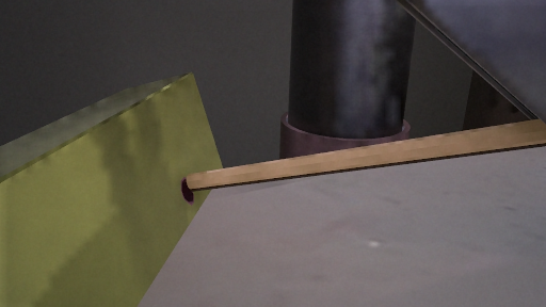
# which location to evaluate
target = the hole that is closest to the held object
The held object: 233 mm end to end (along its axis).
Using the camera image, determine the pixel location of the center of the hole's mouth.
(187, 192)

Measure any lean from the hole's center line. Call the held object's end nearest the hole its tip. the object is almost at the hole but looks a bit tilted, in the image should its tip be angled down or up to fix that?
its tip should be angled down.

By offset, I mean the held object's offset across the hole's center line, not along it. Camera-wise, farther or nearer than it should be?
Nearer

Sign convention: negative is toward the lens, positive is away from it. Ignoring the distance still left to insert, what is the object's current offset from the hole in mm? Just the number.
-3

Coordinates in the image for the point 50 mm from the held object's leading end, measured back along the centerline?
(357, 159)

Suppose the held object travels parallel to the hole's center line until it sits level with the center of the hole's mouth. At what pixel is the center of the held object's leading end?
(182, 184)

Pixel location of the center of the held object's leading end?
(189, 183)
